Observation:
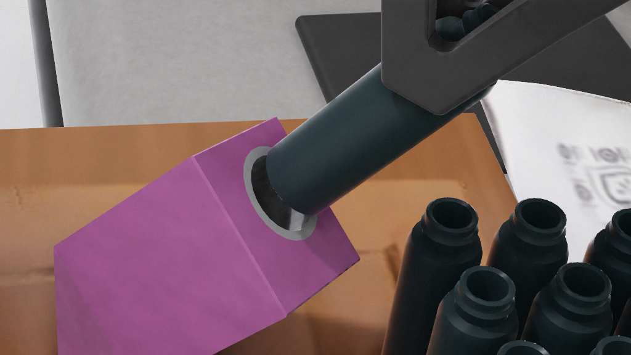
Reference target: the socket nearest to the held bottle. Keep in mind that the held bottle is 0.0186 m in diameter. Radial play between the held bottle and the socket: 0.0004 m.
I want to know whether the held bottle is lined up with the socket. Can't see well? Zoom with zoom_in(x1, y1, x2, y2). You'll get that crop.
zoom_in(140, 40, 440, 340)
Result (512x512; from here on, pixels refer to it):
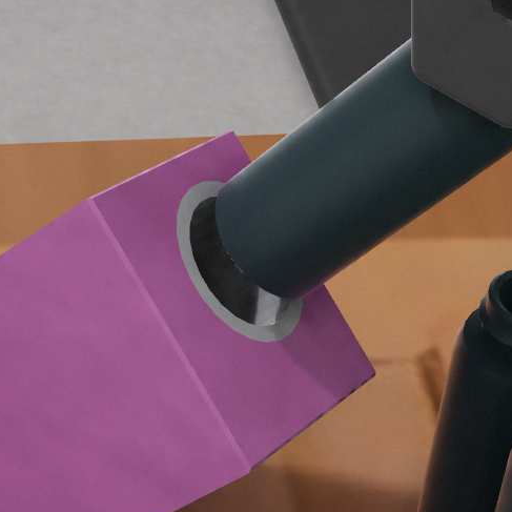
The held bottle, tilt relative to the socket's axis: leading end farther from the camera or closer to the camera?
Farther
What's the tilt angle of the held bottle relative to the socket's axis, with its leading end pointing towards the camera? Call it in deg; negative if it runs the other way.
-2
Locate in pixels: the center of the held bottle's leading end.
(265, 240)
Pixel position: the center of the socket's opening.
(241, 260)
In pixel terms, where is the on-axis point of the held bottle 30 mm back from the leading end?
(417, 127)
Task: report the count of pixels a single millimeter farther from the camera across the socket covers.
4.2
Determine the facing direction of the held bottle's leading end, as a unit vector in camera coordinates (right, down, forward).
[-0.65, 0.48, 0.59]
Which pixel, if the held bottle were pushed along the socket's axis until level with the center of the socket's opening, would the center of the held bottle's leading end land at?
(238, 256)
